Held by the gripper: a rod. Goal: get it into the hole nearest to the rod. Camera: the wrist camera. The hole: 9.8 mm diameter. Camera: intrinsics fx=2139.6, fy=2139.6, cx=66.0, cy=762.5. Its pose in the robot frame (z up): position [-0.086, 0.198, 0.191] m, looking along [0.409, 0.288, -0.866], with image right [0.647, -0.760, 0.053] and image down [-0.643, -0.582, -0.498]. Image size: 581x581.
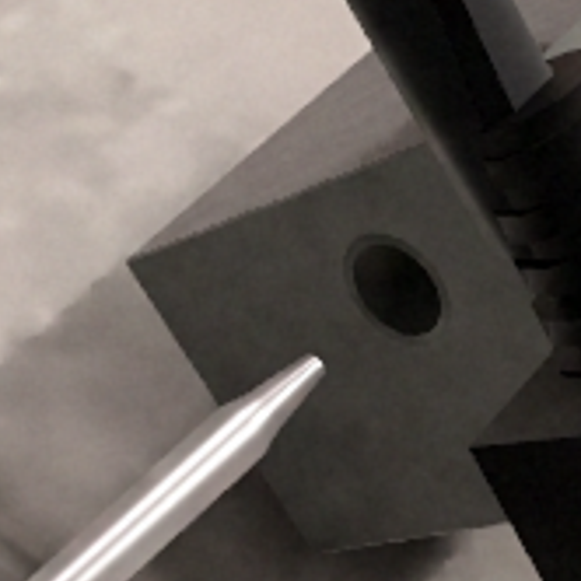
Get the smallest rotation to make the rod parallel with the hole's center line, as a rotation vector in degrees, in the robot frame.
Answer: [0, 7, 4]
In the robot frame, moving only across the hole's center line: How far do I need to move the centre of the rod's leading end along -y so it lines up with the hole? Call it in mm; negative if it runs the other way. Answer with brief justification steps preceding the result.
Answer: Move down in the image ≈ 0.2 mm, along [0.00, -0.93, -0.37]
Move farther from the camera ≈ 0.1 mm, along [0.00, 0.37, -0.93]
y: 0.2 × -0.93 + 0.1 × 0.37 = -0.1 mm
Answer: 0.1
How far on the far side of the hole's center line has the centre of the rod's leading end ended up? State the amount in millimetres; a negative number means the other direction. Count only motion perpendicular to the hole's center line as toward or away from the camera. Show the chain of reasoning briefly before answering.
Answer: Leading end at [314, 364], hole at [396, 290]
Gap along the axis ≈ 12.4 mm
Pushed straight in, it lands at [395, 288]
Its miss has a component of 0.6 px closer to the camera
Scale that way ≈ 7.06 px/mm
Offset = 0.6 / 7.06 = 0.1 mm
Answer: -0.1
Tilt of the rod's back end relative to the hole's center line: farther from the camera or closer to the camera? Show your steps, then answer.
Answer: Leading end at [314, 364]
20 mm back along its center line: [161, 504]
If it were straight, that would be at [175, 496]
The difference has a component of 17.3 px farther from the camera
At about 5.99 px/mm, that's 17.3 / 5.99 = 2.9 mm
Its back end leans asin(2.9 / 20) = 8° that way, so its leading end points closer to the camera
Answer: farther
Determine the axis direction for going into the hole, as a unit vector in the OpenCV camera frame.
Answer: [0.65, -0.64, 0.41]
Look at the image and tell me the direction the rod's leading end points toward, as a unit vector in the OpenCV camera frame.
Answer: [0.70, -0.66, 0.27]
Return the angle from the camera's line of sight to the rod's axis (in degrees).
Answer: 62
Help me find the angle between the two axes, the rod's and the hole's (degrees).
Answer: 8
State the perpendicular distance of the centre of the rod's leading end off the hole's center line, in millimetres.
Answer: 0.2
